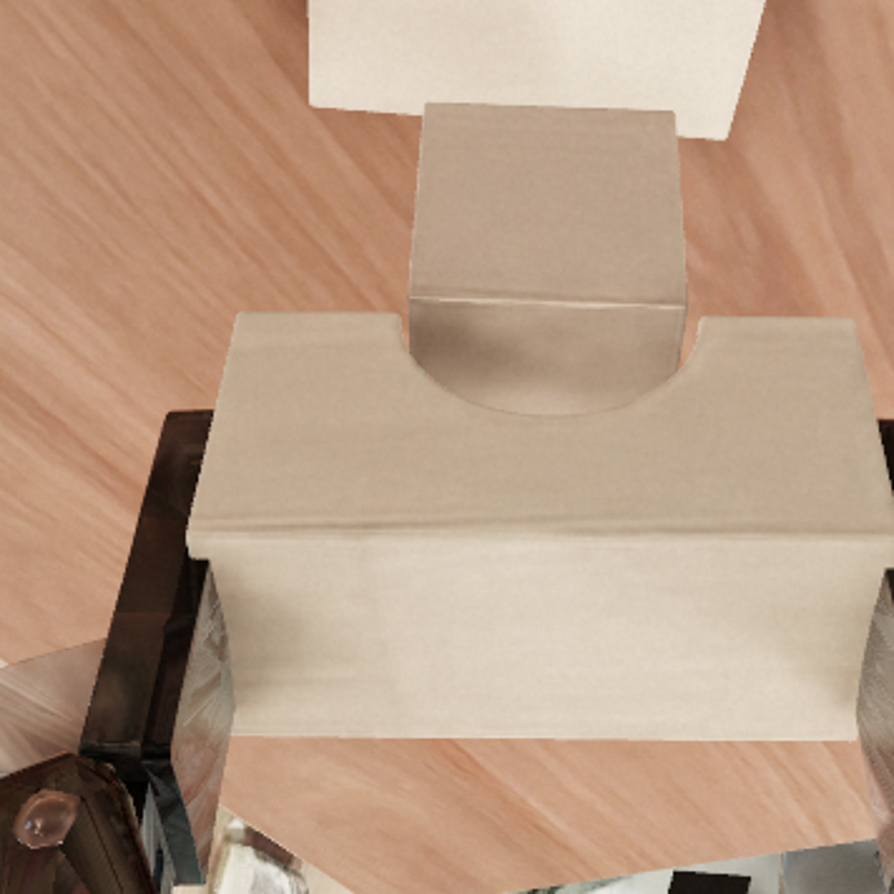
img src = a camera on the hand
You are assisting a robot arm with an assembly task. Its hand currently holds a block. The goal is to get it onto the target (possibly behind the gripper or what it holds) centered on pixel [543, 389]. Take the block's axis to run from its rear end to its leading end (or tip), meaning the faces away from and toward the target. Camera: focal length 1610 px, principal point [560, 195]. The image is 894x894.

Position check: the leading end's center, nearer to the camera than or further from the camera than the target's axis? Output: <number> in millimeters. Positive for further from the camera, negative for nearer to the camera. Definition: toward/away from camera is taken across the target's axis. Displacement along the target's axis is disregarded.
-4.8

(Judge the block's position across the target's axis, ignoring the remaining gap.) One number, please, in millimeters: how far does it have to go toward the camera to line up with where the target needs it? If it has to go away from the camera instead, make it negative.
-4.8 mm

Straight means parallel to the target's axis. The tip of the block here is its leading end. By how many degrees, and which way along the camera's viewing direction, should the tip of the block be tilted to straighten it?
11° toward the camera

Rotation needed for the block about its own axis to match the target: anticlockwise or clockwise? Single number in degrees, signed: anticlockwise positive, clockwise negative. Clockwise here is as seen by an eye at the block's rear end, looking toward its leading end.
-1

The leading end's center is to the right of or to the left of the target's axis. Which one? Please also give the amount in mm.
0.3 mm right

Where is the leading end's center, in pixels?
[545, 416]

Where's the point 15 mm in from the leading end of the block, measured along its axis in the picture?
[544, 527]

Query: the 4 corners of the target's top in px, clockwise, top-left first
[403, 300], [692, 308], [665, 468], [411, 462]

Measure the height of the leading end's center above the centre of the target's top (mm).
6.7

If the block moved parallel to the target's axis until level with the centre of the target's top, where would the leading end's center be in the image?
[545, 363]
